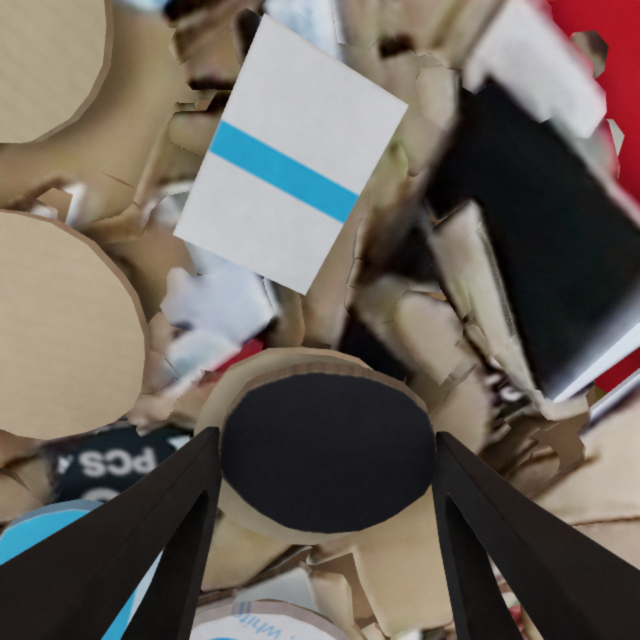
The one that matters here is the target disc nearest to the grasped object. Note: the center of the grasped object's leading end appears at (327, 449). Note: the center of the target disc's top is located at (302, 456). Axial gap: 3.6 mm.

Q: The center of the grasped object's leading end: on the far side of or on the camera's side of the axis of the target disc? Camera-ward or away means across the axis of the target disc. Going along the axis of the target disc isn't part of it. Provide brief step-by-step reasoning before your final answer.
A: Leading end at (327, 449), target disc at (302, 456)
Gap along the axis ≈ 3.6 mm
Pushed straight on, it lands at (327, 440)
Its miss has a component of 16.8 px towards the camera
Scale that way ≈ 3.2 px/mm
Offset = 16.8 / 3.2 = 5.2 mm
Answer: Camera's side
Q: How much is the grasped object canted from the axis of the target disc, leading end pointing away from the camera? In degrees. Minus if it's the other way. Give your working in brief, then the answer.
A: If it were straight, the grasped object would be seen about 36° from end-on
It's seen about 43° from end-on
Its back end leans 43 - 36 = 7° away from the camera, so its leading end points towards the camera
Answer: -7
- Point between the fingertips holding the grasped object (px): (326, 448)
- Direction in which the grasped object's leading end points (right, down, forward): [0.03, -0.46, 0.89]
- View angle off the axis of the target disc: 37°
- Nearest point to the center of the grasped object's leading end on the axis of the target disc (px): (301, 464)
